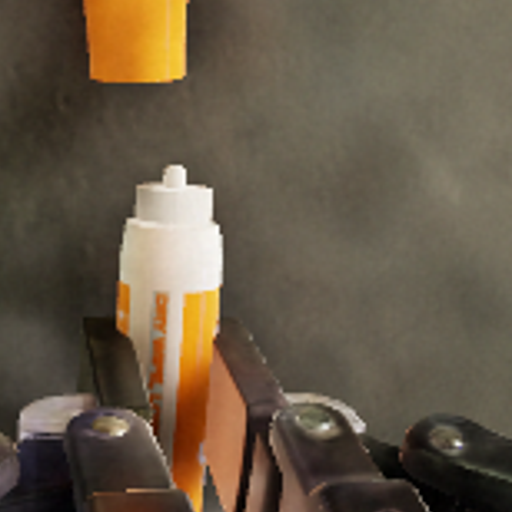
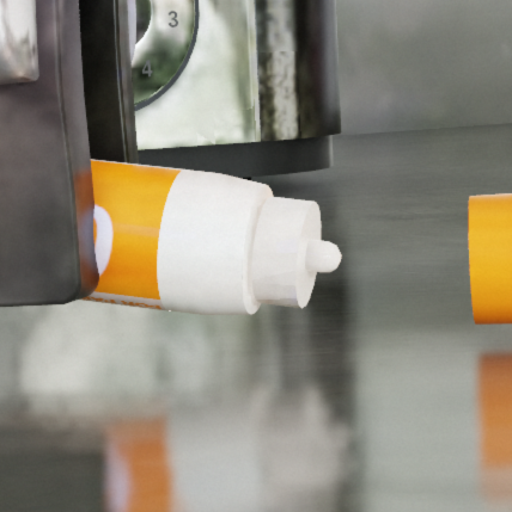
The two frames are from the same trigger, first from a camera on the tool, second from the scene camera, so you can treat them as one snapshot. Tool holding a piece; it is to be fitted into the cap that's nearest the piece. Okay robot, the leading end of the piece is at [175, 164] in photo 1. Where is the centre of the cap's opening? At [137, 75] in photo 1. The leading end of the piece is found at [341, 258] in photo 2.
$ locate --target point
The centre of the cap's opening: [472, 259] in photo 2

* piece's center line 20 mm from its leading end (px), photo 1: [169, 281]
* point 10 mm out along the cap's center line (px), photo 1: [138, 135]
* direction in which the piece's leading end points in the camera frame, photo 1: [0.04, -0.99, -0.15]
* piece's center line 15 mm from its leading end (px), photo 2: [218, 244]
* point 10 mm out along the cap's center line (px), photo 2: [389, 263]
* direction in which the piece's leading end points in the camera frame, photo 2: [0.97, 0.10, -0.23]
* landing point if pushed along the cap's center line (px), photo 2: [469, 253]
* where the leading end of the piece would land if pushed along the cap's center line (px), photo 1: [175, 75]
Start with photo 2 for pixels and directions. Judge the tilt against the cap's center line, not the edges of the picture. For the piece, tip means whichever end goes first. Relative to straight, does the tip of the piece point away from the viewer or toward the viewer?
toward
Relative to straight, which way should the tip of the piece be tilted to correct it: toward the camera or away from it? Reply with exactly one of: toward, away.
away
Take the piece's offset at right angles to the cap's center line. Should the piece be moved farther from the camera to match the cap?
Yes
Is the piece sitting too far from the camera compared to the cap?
No
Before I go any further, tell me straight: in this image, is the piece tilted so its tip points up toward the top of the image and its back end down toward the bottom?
No
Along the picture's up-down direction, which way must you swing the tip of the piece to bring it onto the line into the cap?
Upward
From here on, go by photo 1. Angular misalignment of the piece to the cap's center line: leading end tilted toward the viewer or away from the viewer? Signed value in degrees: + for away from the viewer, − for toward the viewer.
9
